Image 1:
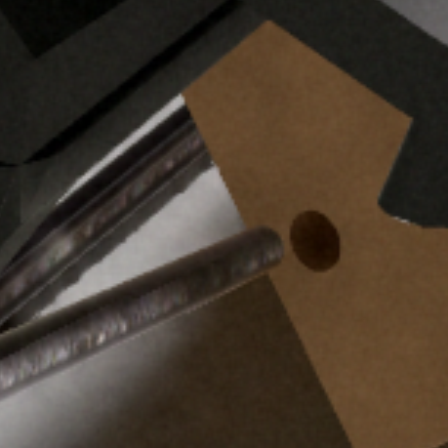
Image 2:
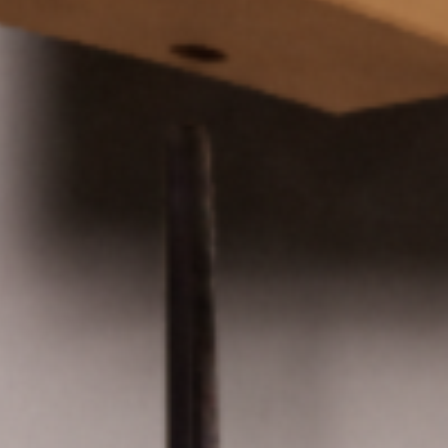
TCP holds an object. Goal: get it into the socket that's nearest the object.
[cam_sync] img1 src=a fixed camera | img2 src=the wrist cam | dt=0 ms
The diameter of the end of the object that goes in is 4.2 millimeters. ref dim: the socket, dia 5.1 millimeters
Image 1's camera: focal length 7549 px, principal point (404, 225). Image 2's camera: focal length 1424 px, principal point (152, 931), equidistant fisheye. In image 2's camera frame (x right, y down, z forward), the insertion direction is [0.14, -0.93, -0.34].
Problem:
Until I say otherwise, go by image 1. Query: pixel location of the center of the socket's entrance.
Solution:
(315, 241)
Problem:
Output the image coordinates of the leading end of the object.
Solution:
(270, 245)
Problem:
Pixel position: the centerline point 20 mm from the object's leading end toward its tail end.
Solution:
(169, 290)
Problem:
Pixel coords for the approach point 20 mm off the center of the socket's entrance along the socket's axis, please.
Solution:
(160, 308)
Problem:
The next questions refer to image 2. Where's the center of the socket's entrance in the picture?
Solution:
(197, 53)
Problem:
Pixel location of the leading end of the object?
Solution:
(186, 125)
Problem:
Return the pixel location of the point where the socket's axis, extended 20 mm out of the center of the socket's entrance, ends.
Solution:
(164, 270)
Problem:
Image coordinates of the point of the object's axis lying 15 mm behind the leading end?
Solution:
(189, 285)
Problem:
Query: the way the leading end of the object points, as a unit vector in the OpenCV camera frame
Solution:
[-0.01, -0.99, -0.10]
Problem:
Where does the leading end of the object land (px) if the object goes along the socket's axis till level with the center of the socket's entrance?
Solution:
(198, 46)
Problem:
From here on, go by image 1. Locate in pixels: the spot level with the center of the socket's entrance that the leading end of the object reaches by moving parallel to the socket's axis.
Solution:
(326, 220)
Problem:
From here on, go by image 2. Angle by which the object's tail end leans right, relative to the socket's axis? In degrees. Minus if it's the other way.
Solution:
9
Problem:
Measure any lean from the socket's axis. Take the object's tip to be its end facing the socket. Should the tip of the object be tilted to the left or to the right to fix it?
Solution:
The tip should be tilted to the right.
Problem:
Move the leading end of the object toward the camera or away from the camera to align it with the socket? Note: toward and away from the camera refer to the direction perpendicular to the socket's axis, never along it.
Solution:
Away
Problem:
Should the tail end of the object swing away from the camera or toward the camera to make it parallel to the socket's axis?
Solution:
Away
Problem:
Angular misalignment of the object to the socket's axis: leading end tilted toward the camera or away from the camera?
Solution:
Away
